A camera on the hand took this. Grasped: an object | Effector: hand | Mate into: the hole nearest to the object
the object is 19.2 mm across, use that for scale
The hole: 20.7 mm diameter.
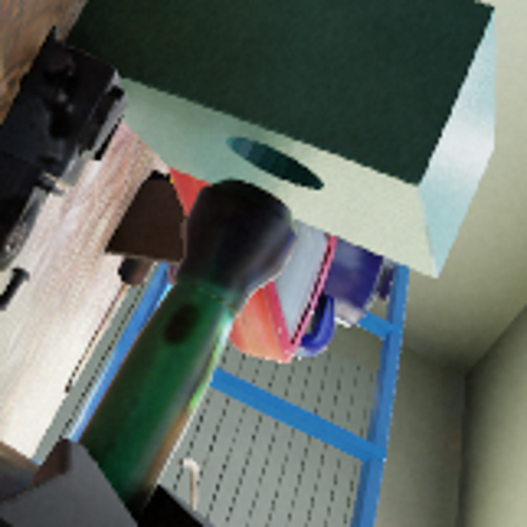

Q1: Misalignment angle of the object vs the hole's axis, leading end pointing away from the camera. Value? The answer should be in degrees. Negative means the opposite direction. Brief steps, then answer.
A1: If it were straight, the object would be seen about 79° from end-on
It's seen about 74° from end-on
Its tail end leans 79 - 74 = 5° towards the camera, so its leading end points away from the camera
Answer: 5

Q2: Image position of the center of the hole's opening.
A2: [274, 163]

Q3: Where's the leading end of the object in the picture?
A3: [257, 198]

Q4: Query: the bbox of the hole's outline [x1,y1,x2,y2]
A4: [225, 136, 324, 189]

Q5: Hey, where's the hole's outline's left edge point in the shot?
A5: [225, 139]

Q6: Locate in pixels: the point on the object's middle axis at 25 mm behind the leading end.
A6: [190, 325]

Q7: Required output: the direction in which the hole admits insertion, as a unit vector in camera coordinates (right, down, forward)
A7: [0.45, -0.89, 0.07]

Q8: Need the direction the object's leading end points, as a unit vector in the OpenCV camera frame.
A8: [0.47, -0.87, 0.17]

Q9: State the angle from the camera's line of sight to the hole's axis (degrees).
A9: 77

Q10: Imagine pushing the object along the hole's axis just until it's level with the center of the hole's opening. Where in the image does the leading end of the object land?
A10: [282, 148]
